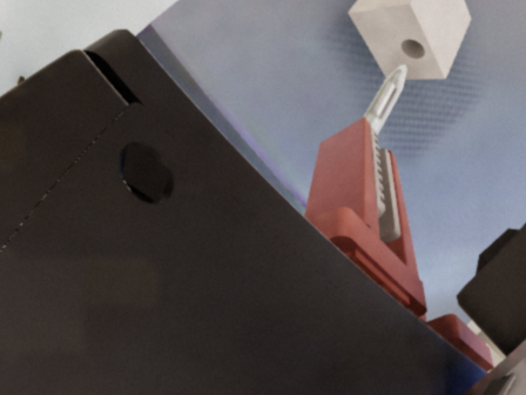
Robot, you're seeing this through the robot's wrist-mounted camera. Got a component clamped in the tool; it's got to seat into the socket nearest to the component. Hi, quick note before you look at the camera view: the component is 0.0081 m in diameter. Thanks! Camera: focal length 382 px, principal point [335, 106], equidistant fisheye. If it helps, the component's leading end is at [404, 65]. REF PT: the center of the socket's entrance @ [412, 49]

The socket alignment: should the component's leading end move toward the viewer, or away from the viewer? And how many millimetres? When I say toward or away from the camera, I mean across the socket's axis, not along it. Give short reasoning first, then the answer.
Leading end at [404, 65], socket at [412, 49]
Gap along the axis ≈ 5.6 mm
Pushed straight in, it lands at [409, 56]
Its miss has a component of 8.4 px away from the viewer
Scale that way ≈ 1.5 px/mm
Offset = 8.4 / 1.5 = 5.6 mm
=> toward, 5.6 mm
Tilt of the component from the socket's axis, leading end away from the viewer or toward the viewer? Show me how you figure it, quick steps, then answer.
Leading end at [404, 65]
30 mm back along its center line: [377, 112]
If it were straight, that would be at [376, 116]
The difference has a component of 4.4 px toward the viewer
At about 1.33 px/mm, that's 4.4 / 1.33 = 3.3 mm
Its back end leans asin(3.3 / 30) = 6° that way, so its leading end points away from the viewer
=> away
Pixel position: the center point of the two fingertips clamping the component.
[357, 152]
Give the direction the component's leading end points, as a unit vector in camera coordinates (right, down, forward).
[0.46, -0.67, 0.58]
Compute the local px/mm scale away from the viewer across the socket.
1.5
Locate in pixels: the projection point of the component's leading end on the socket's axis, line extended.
[408, 57]
